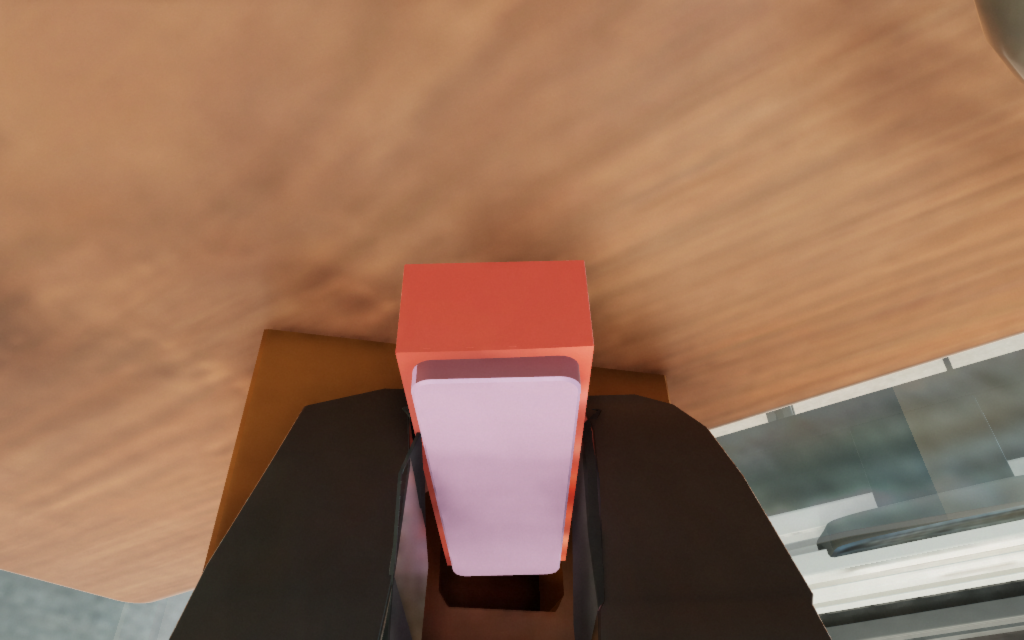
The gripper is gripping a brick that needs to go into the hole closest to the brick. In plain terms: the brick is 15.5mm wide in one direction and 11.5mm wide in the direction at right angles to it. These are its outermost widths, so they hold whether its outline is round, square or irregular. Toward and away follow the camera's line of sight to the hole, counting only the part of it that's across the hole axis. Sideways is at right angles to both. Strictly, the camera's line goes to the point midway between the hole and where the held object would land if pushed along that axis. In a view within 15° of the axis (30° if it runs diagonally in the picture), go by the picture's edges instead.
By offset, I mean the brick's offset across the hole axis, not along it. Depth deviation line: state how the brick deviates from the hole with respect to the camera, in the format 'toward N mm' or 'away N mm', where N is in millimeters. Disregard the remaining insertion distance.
away 1.9 mm
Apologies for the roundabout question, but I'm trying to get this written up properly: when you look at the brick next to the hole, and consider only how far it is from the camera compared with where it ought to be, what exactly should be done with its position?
Move it closer to the camera
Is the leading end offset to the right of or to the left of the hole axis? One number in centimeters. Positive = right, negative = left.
-0.12
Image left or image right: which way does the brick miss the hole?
Image left
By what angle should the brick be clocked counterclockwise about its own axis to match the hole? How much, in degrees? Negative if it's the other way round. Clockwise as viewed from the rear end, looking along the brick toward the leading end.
0
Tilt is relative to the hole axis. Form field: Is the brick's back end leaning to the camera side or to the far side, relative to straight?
The back end leans 7° to the camera side.
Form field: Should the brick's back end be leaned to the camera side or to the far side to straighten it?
The back end should be leaned 7° to the far side.
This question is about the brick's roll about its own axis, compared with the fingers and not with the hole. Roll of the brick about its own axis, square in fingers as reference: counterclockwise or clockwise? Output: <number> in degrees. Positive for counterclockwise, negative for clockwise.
1
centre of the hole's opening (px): x=502, y=560
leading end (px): x=506, y=535
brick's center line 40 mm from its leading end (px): x=497, y=367
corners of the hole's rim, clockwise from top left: x=442, y=510, x=559, y=518, x=565, y=612, x=437, y=606
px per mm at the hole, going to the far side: 7.1
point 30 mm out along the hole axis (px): x=563, y=458
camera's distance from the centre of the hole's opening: 10.1 cm
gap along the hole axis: 0.31 cm
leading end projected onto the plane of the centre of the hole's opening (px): x=501, y=543
